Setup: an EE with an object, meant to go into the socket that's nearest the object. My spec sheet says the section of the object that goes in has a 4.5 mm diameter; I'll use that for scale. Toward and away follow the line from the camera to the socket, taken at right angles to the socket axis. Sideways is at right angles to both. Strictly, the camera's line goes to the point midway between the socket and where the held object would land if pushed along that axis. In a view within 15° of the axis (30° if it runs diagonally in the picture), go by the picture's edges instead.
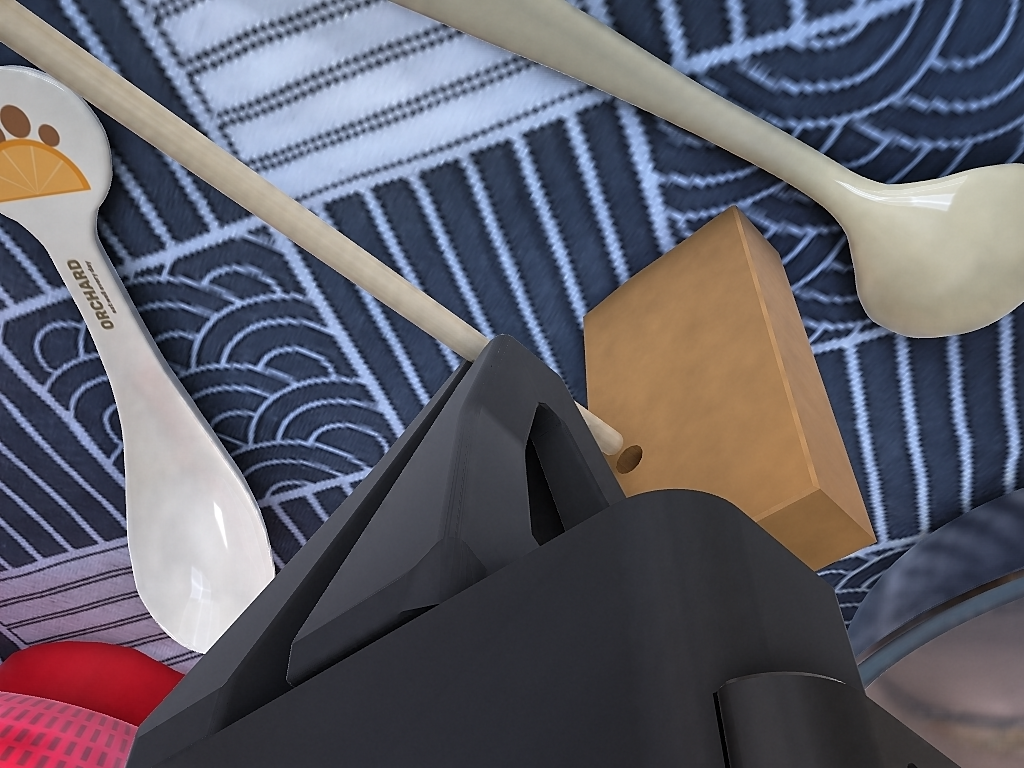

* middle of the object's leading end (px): (615, 445)
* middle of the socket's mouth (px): (629, 459)
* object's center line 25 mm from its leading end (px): (517, 377)
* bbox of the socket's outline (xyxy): [616, 445, 642, 473]
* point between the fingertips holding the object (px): (513, 368)
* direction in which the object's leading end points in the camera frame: [0.69, 0.48, 0.54]
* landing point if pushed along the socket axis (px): (630, 457)
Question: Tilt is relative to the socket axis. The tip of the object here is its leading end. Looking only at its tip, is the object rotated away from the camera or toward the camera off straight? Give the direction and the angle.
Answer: Away from the camera, 5°
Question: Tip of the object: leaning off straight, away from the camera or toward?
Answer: Away
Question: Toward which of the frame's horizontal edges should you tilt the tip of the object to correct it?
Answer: Toward the bottom edge
